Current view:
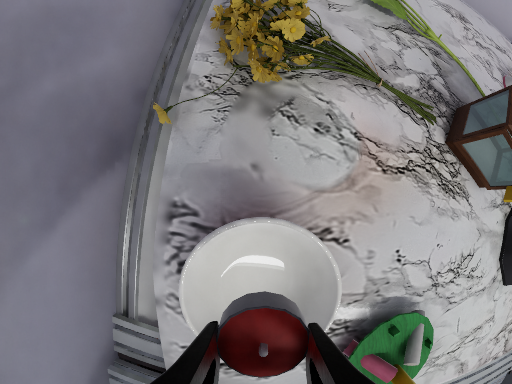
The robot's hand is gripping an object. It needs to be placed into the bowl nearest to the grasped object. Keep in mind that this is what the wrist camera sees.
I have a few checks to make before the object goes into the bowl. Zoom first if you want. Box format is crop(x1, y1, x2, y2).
crop(110, 94, 400, 384)
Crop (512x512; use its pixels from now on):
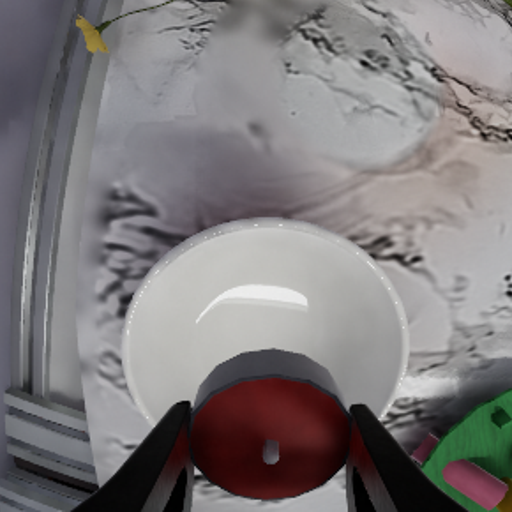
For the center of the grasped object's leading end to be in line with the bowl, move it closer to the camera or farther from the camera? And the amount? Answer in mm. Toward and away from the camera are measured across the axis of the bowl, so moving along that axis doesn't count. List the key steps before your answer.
Leading end at (269, 413), bowl at (267, 365)
Gap along the axis ≈ 58.3 mm
Pushed straight in, it lands at (262, 334)
Its miss has a component of 31.4 px closer to the camera
Scale that way ≈ 2.28 px/mm
Offset = 31.4 / 2.28 = 13.8 mm
=> Farther, 13.8 mm
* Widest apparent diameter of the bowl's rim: 275 px
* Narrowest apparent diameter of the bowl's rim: 243 px
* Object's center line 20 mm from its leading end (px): (271, 460)
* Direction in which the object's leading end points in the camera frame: [0.00, 0.01, 1.00]
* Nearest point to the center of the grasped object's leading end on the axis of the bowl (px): (275, 453)
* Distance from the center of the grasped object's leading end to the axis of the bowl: 13.8 mm
